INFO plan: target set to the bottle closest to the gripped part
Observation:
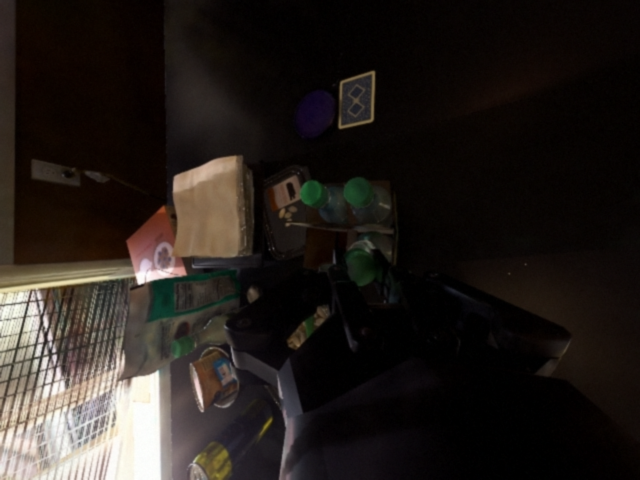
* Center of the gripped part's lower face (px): [356, 262]
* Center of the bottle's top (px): [358, 253]
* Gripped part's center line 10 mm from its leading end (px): [358, 266]
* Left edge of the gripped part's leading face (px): [341, 263]
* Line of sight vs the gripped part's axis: 23°
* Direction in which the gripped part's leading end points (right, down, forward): [0.01, -0.25, 0.97]
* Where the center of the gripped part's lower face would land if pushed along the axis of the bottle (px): [361, 260]
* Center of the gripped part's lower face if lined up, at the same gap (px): [353, 254]
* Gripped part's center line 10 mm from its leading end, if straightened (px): [353, 263]
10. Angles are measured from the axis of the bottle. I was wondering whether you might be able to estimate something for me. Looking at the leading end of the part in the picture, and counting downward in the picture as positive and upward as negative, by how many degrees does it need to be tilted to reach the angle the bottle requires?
+16°
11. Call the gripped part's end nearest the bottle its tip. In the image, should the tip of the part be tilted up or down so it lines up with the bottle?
down
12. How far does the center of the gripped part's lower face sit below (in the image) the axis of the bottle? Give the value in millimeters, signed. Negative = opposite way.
+6.6
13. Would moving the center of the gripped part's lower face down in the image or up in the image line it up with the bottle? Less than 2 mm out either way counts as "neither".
Up
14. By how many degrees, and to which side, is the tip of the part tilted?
23° to the left
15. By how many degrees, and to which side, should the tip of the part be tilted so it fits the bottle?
23° to the right
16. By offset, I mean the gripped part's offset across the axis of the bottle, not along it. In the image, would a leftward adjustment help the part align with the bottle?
Yes
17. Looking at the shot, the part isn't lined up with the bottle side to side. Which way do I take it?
Left
